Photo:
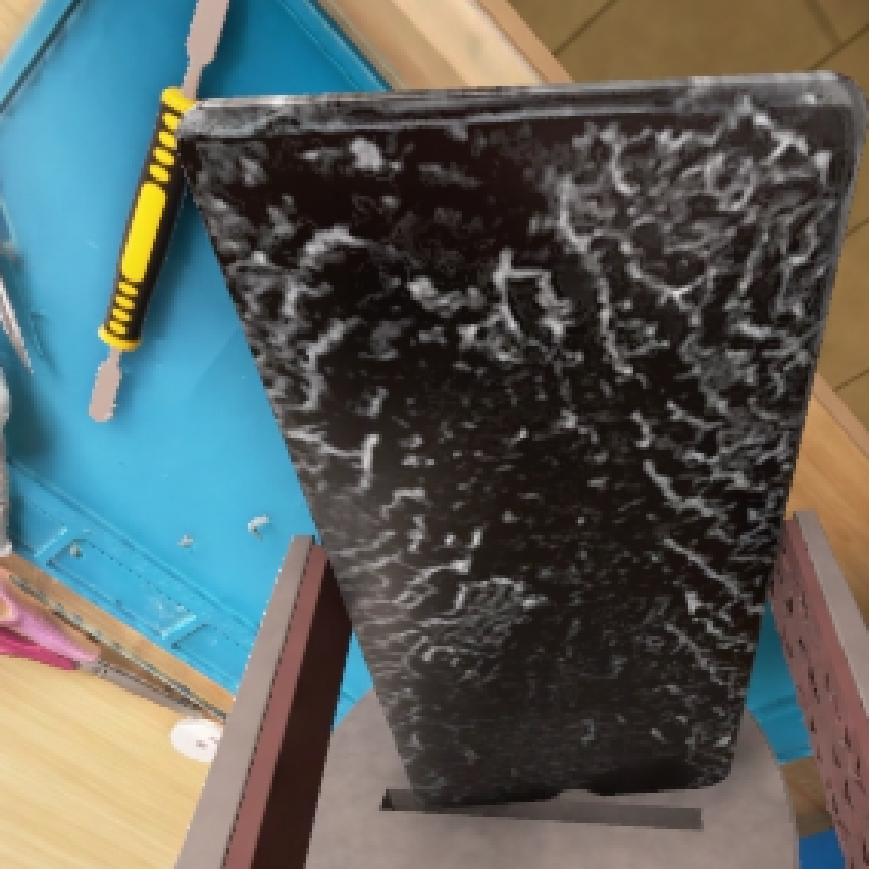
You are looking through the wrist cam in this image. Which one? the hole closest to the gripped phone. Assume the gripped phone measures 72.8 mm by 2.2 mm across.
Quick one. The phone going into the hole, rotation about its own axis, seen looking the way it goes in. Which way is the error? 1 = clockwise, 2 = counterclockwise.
2
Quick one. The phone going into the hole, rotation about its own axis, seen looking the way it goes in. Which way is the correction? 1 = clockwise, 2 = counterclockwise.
1
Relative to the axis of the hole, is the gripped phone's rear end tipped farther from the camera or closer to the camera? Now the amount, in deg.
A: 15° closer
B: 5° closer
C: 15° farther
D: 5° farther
B
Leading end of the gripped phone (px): (574, 794)
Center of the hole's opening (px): (540, 809)
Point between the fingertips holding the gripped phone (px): (558, 565)
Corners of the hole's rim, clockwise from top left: (386, 788), (702, 808), (703, 831), (379, 809)
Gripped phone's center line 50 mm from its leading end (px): (566, 679)
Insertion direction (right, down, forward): [0.03, 0.82, 0.57]
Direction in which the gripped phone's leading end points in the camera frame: [0.02, 0.77, 0.64]
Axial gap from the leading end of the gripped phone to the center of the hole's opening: 0.9 mm
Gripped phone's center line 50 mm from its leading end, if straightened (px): (564, 659)
